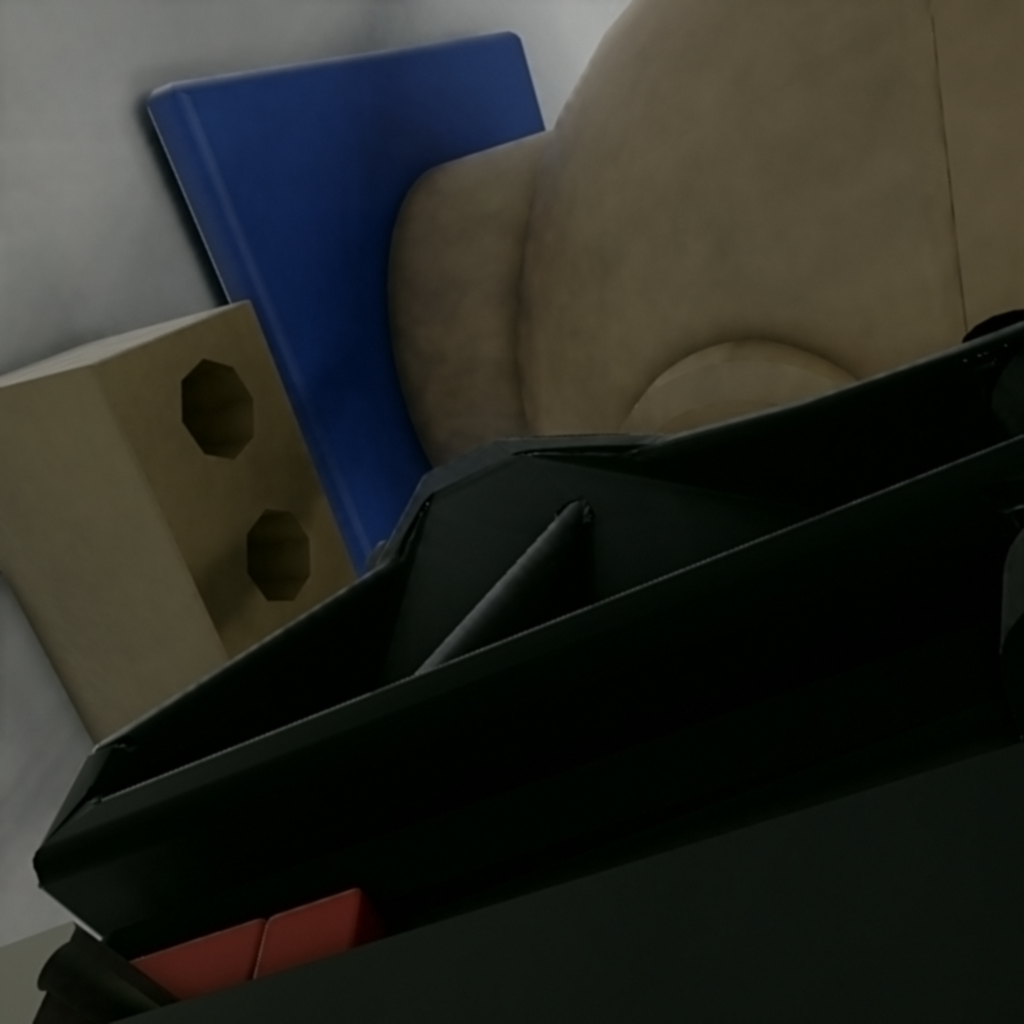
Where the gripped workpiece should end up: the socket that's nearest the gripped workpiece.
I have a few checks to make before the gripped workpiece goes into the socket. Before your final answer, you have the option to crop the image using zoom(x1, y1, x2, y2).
zoom(190, 490, 380, 680)
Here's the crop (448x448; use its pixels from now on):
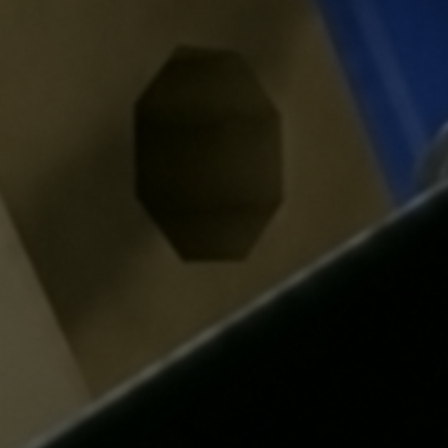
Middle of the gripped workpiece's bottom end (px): [423, 183]
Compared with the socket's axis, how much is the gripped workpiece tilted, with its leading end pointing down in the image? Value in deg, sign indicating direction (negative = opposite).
10
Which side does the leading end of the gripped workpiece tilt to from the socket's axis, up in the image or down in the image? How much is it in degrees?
Down, 10 degrees
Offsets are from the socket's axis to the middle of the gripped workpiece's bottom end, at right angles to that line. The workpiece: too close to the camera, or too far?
Too far
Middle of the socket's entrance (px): [211, 154]
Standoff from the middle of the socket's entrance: 11.9 mm
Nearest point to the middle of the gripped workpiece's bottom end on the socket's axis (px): [366, 139]
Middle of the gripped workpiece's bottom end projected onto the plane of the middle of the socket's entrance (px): [271, 196]
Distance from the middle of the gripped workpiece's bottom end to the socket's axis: 5.9 mm
